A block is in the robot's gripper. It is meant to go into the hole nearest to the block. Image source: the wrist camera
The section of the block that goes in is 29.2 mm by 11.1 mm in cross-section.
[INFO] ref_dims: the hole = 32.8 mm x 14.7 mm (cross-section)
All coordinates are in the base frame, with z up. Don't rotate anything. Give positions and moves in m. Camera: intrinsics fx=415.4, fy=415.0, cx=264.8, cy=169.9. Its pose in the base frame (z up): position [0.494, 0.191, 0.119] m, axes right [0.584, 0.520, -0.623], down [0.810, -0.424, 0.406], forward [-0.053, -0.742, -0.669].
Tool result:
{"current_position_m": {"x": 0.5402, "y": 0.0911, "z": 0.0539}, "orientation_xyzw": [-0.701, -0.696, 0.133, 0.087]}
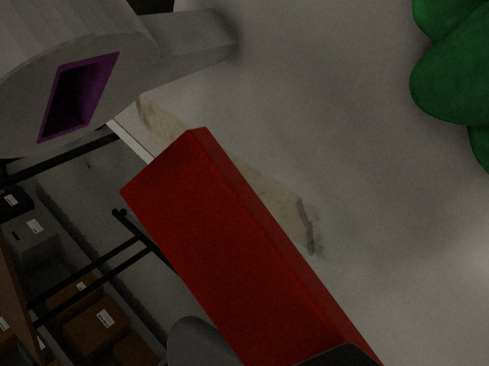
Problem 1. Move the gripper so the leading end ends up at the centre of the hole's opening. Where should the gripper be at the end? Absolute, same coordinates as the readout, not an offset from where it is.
{"x": 0.5136, "y": 0.0860, "z": 0.0626}

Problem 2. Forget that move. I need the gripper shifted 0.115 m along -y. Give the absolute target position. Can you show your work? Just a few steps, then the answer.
Now at {"x": 0.5402, "y": 0.0911, "z": 0.0539}
Move by {"x": 0.0000, "y": -0.1150, "z": 0.0000}
x: 0.5402 + 0.0000 = 0.5402
y: 0.0911 - 0.1150 = -0.0239
z: 0.0539 + 0.0000 = 0.0539
So: {"x": 0.5402, "y": -0.0239, "z": 0.0539}
